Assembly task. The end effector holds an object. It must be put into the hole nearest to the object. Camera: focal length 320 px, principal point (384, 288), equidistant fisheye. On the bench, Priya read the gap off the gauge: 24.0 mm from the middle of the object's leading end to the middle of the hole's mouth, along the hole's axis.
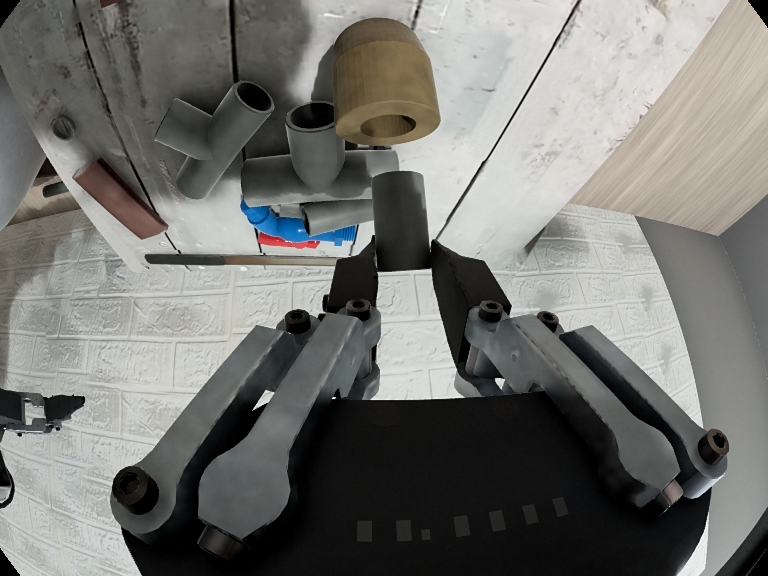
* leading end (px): (397, 178)
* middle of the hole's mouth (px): (388, 126)
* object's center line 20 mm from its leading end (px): (401, 226)
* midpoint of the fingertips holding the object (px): (401, 243)
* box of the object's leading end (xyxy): [370, 170, 423, 185]
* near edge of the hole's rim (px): (386, 114)
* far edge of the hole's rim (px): (389, 137)
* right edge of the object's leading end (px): (423, 176)
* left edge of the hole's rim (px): (360, 130)
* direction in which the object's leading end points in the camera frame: [-0.07, -1.00, -0.06]
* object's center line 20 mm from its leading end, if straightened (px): (401, 226)
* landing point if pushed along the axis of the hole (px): (391, 125)
